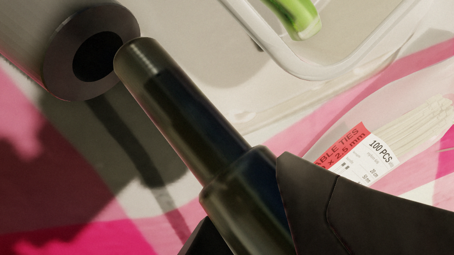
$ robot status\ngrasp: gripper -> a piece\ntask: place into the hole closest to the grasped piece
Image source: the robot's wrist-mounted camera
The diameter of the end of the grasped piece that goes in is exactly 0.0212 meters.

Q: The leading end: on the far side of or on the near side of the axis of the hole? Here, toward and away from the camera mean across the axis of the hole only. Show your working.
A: Leading end at [137, 57], hole at [100, 57]
Gap along the axis ≈ 8.2 mm
Pushed straight in, it lands at [121, 44]
Its miss has a component of 8.0 px to the far side
Scale that way ≈ 1.72 px/mm
Offset = 8.0 / 1.72 = 4.7 mm
=> far side
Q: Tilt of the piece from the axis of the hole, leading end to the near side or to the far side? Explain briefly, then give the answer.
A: If it were straight, the piece would be seen about 60° from end-on
It's seen about 52° from end-on
Its tail end leans 60 - 52 = 8° to the near side, so its leading end points to the far side
=> far side
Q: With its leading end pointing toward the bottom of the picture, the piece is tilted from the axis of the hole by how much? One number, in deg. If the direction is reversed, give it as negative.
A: -12
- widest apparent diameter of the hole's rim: 59 px
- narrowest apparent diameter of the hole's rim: 41 px
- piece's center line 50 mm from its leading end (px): [216, 153]
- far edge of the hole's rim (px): [115, 67]
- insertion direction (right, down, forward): [-0.79, -0.61, 0.05]
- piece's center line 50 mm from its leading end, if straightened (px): [236, 134]
